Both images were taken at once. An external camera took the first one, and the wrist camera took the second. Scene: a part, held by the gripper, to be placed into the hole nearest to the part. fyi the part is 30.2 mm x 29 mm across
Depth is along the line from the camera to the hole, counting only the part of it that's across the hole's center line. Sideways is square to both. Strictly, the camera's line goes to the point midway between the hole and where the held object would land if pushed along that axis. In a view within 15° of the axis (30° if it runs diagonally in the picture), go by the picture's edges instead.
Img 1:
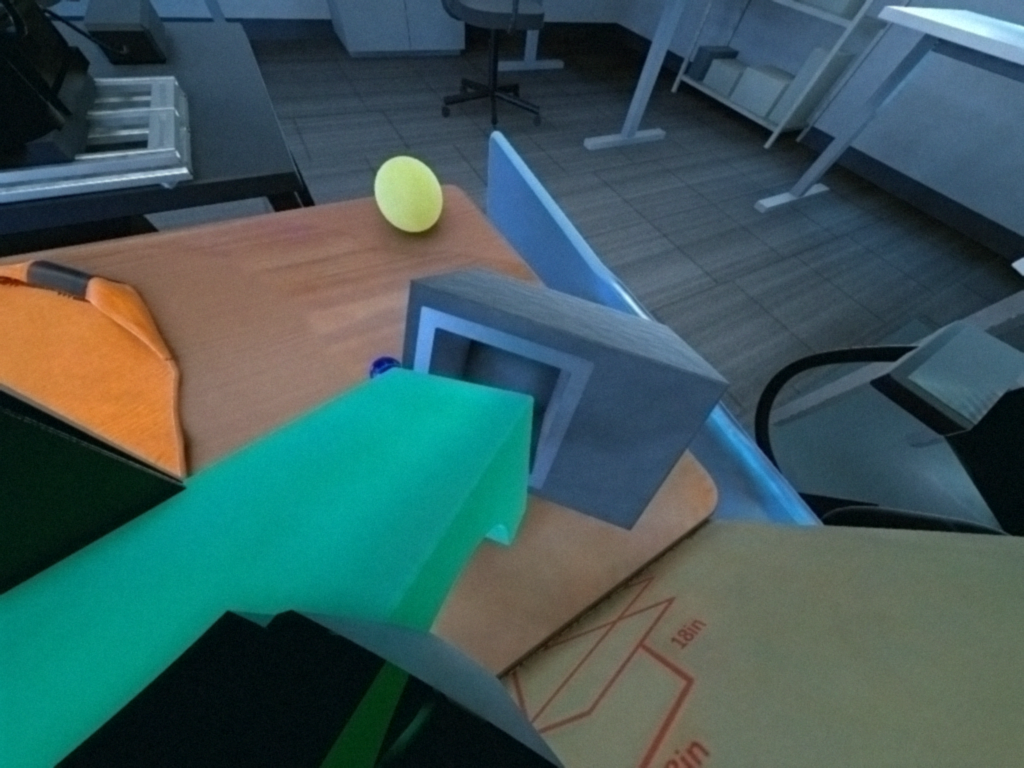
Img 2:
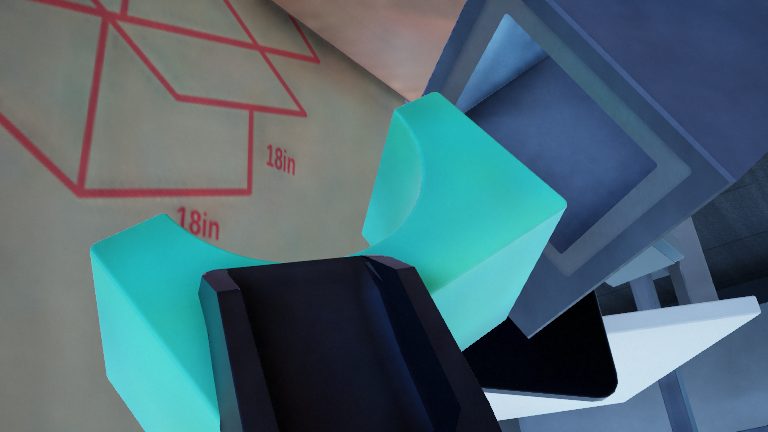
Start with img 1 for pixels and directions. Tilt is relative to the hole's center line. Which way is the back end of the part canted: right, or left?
It's canted left.
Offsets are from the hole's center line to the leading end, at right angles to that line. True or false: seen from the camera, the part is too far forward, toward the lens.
True
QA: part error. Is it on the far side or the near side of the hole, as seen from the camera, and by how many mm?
Near side, 2.2 mm
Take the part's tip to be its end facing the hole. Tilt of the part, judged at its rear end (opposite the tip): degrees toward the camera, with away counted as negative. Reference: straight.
-6°
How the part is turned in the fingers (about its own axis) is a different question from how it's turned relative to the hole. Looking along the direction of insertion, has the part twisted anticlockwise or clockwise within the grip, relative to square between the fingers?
anticlockwise
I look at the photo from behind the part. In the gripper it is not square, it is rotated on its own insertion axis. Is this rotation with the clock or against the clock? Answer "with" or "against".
against
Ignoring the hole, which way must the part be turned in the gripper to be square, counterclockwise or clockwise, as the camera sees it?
It must be turned clockwise in the gripper.
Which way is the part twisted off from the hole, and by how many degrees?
Counterclockwise, 13°
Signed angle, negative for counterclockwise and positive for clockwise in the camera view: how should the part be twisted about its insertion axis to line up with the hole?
13°
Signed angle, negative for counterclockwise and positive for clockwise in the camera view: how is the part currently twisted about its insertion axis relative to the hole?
-13°
